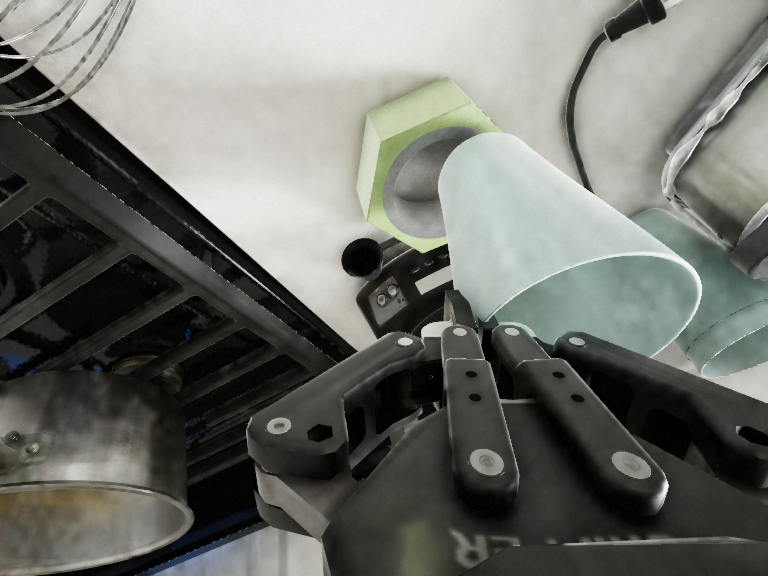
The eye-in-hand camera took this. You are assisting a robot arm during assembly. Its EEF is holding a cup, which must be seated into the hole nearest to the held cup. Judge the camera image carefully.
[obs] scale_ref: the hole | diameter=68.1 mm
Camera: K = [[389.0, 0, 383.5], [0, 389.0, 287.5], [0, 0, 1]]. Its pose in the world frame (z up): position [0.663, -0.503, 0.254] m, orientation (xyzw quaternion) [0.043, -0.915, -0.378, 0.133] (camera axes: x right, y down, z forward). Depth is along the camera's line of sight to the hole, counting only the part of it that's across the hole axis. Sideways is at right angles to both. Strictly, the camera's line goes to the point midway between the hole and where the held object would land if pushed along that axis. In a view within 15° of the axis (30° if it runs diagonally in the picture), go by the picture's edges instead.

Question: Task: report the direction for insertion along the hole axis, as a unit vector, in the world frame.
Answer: [0.00, 0.00, -1.00]
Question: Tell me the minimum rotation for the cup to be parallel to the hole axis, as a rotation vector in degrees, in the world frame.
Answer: [0, -6, 0]
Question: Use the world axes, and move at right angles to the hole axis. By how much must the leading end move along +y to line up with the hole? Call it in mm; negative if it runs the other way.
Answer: 16.7
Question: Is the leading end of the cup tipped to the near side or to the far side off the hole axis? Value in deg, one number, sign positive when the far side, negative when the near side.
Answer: 4
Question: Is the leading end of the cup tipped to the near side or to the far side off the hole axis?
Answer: far side
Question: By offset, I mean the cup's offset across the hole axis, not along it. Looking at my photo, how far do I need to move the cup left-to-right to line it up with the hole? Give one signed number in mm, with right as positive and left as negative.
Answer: -24.2 mm
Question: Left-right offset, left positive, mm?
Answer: -24.2 mm
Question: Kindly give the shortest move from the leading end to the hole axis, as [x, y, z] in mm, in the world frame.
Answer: [17.6, 16.7, 0.0]
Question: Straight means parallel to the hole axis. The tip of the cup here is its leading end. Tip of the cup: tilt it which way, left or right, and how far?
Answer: 4° to the left
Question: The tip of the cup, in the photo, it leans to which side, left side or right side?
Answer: right
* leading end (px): (483, 176)
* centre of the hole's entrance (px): (443, 188)
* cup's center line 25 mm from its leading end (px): (495, 197)
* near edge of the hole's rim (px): (416, 152)
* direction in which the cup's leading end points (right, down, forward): [-0.11, -0.70, 0.70]
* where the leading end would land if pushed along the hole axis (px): (476, 167)
